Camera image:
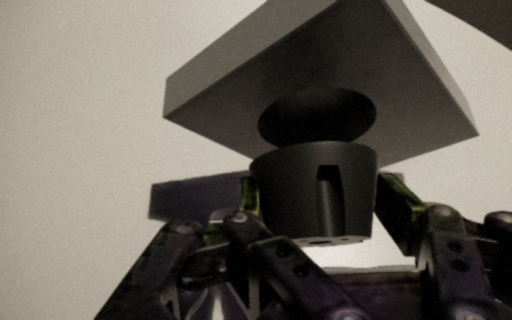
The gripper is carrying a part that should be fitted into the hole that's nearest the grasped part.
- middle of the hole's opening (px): (315, 124)
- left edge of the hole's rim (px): (258, 131)
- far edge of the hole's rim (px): (318, 150)
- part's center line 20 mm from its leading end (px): (316, 204)
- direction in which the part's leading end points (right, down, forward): [-0.05, -0.94, 0.33]

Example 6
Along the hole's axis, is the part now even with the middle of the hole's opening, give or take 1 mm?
no
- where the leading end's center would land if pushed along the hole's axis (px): (306, 116)
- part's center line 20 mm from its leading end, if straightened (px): (316, 203)

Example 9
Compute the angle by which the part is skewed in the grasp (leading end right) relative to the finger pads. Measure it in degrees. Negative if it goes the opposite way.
-1

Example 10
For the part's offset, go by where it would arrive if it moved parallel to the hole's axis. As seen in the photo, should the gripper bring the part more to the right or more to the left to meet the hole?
It should bring it more to the right.

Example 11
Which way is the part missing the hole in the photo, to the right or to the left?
It's missing it to the left.

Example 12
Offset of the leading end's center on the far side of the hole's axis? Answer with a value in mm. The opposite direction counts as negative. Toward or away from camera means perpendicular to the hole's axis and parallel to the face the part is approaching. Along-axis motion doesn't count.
-8

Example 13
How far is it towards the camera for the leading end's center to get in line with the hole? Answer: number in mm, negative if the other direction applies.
-8

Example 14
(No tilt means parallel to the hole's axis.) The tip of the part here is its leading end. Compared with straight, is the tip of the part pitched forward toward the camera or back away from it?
The tip is pitched forward toward the camera.
